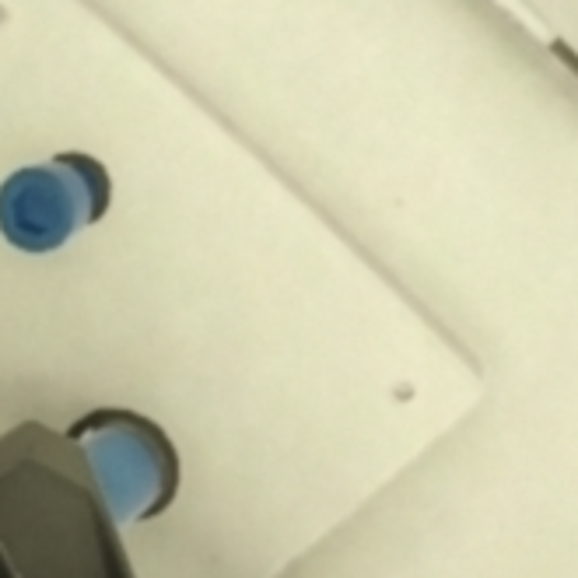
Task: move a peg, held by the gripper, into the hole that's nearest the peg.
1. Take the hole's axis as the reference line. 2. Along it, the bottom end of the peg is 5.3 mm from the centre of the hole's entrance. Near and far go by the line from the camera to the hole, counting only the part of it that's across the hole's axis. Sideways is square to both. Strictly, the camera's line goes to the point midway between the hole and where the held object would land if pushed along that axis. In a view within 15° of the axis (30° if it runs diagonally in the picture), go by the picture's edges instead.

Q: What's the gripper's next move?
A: Tilt the peg's back end 9° to the right and 4° away from the viewer, pivoting on its leading end. Move the peg 0.0019 m away from the viewer. Then guide it straight in.
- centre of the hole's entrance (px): (120, 466)
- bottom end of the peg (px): (118, 472)
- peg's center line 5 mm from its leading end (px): (106, 480)
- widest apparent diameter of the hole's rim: 97 px
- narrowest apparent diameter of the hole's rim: 83 px
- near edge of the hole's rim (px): (146, 431)
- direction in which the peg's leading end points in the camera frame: [0.47, -0.13, 0.87]
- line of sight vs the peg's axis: 28°
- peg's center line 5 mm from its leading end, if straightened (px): (109, 484)
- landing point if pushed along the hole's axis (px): (127, 460)
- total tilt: 10°
